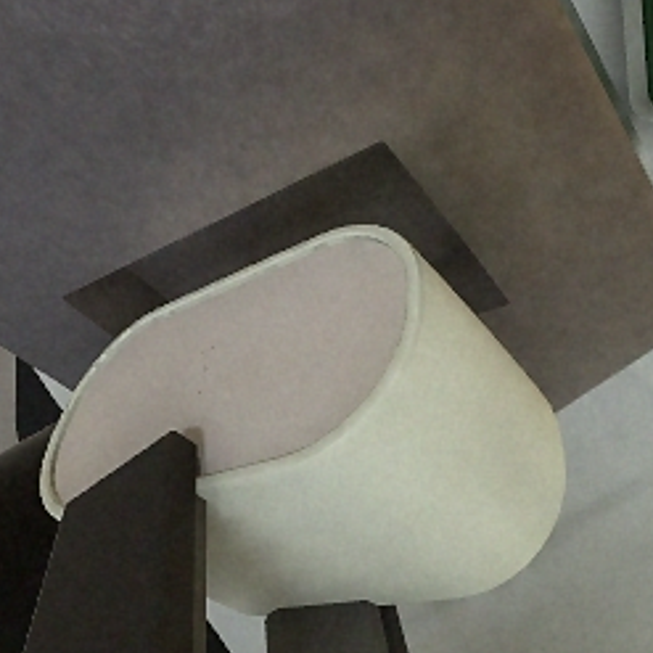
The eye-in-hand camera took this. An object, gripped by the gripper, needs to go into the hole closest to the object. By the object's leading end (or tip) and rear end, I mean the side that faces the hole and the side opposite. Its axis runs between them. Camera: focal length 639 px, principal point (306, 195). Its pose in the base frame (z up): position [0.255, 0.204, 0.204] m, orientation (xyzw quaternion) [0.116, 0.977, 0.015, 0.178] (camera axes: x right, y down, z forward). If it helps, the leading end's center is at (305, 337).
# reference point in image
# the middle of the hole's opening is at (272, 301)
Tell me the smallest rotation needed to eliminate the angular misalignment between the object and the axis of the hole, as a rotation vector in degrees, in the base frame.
[-1, 0, 0]
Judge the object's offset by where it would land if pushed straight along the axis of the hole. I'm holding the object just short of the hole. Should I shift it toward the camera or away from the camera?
I should shift it toward the camera.
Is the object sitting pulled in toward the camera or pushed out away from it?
Pushed out away from the camera, 3.7 mm.
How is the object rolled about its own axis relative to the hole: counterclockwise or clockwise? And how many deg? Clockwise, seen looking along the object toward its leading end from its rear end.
2 degrees counterclockwise
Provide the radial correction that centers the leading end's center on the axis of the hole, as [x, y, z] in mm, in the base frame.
[4.5, -5.4, 4.4]
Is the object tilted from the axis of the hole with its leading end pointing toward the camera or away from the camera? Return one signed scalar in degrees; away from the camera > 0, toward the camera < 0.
0
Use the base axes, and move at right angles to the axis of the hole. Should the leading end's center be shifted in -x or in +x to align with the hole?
+x
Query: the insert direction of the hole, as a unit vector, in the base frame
[0.00, -0.63, -0.78]
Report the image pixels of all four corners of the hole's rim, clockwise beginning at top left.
(59, 298), (384, 138), (513, 304), (202, 401)
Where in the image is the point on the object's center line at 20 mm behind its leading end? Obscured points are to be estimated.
(288, 436)
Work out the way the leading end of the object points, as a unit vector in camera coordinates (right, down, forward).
[0.13, -0.66, 0.74]
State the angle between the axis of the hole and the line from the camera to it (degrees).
52
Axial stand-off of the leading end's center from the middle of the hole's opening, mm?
4.1 mm
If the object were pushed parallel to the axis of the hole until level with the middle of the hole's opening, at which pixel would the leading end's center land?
(307, 319)
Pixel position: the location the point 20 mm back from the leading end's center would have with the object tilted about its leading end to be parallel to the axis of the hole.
(290, 437)
